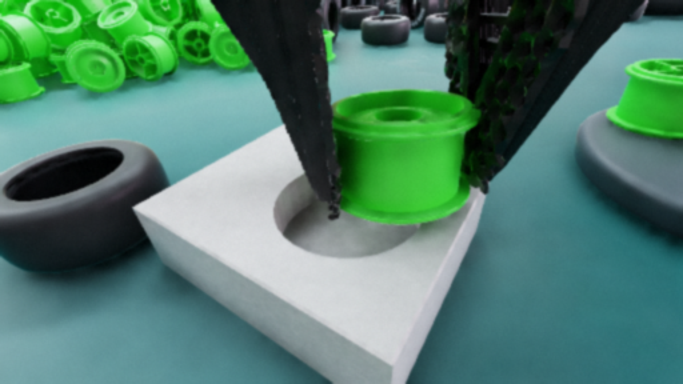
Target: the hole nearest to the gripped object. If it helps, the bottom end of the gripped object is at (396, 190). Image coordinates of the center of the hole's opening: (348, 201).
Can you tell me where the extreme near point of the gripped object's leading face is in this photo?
(401, 230)

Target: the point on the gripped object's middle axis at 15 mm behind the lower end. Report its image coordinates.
(397, 133)

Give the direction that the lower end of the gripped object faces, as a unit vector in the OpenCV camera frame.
[0.07, 0.87, 0.48]

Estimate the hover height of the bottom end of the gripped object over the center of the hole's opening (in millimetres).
2.4

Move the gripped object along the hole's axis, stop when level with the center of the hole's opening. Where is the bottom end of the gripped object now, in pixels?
(396, 197)

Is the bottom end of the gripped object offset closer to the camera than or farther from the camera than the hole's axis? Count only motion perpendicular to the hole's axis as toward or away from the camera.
Farther

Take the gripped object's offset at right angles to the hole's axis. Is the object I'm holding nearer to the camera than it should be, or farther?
It's farther than it should be.

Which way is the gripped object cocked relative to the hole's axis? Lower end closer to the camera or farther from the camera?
Closer
